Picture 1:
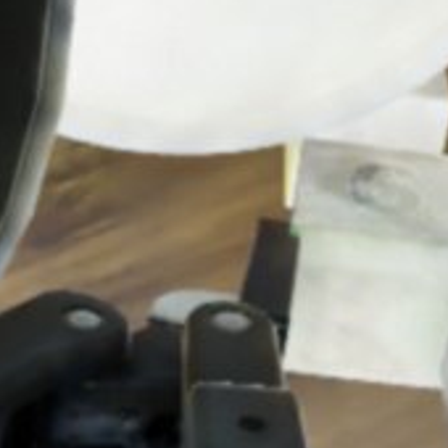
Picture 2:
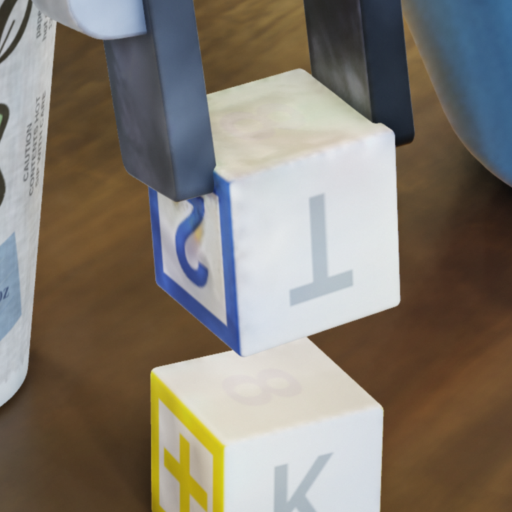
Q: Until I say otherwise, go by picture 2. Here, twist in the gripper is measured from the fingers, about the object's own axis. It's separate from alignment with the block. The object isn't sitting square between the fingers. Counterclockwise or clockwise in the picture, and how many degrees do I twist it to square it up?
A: Clockwise, 3°

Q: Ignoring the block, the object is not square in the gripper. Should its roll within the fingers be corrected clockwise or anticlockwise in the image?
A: Clockwise

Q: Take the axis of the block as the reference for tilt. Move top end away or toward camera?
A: away

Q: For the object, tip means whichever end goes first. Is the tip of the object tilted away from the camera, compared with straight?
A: Yes

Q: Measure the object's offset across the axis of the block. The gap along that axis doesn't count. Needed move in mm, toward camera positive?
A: -2 mm

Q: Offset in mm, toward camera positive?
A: 2 mm

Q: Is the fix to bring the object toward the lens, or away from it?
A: Away from the lens, 2 mm.

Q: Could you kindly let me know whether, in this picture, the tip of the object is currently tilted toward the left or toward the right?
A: The tip is tilted toward the right.

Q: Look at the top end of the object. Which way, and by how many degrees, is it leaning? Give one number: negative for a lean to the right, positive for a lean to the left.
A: +4°

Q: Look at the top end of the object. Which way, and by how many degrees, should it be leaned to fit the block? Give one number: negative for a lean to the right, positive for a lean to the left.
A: -4°

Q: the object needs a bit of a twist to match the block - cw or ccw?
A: cw

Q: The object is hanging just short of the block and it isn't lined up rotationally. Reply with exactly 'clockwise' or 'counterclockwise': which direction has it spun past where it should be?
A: counterclockwise

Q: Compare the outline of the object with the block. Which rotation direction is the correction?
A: Clockwise

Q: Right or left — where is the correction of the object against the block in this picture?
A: Left

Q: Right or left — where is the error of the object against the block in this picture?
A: Right

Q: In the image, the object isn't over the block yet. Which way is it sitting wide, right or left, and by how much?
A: Right, 2 mm
